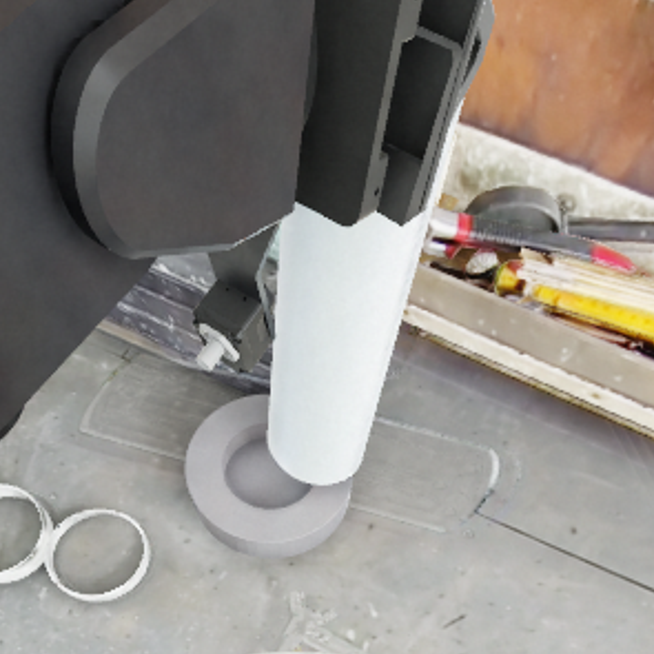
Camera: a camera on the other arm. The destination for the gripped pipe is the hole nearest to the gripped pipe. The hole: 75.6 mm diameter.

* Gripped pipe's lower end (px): (315, 446)
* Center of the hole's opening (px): (270, 465)
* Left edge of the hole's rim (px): (220, 463)
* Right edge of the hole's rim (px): (319, 466)

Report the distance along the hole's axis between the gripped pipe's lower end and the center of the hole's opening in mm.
Hard to tell at this size: probably 0 to 38 mm. A closer look would settle it.
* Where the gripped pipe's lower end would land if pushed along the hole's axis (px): (315, 453)
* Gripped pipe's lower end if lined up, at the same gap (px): (269, 458)

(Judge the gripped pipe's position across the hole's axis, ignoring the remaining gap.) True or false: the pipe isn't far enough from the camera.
False

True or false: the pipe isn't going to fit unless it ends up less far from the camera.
True

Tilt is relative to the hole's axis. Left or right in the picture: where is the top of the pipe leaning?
Right

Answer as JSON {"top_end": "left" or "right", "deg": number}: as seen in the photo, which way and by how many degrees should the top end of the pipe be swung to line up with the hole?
{"top_end": "left", "deg": 4.9}

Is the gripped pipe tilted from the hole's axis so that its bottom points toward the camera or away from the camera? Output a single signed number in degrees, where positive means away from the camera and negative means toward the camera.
-10.7

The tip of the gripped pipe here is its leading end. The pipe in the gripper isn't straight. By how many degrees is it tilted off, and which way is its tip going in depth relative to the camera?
10.7°, tip toward the camera
